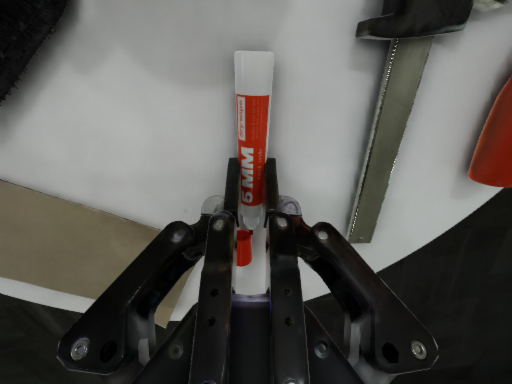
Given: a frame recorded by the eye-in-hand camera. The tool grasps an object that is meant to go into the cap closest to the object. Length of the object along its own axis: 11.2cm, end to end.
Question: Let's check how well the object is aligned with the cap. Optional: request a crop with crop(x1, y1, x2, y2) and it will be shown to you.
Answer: crop(200, 170, 300, 270)
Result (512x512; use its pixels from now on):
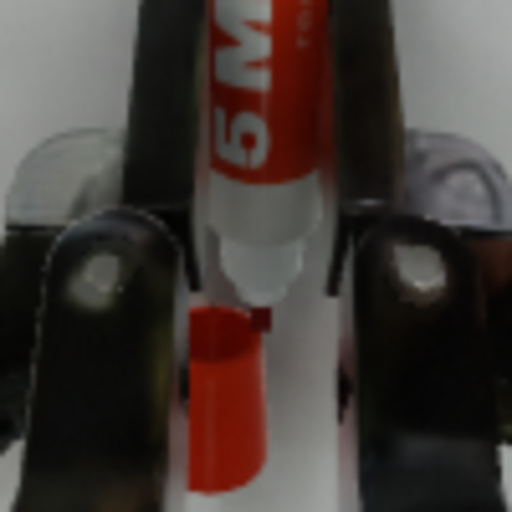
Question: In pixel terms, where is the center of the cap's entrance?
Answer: (212, 334)
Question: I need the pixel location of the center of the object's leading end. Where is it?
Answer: (260, 323)
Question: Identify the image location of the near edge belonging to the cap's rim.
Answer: (210, 361)
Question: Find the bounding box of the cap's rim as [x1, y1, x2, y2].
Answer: [171, 309, 252, 361]
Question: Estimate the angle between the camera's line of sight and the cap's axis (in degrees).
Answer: 50.6
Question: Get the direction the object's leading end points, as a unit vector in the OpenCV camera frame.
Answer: [-0.03, 0.84, 0.54]
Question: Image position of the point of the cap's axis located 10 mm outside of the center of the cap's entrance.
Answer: (213, 279)
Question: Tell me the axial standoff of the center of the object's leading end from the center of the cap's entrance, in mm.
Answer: 3.5
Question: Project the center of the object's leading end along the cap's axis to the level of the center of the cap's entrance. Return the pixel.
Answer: (259, 342)
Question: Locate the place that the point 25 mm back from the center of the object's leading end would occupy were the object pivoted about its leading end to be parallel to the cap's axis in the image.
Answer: (266, 176)
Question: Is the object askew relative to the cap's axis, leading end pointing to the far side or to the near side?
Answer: far side
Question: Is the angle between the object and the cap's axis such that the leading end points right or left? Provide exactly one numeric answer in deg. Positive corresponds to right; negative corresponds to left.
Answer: 1.0
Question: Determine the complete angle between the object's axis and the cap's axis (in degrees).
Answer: 5.4
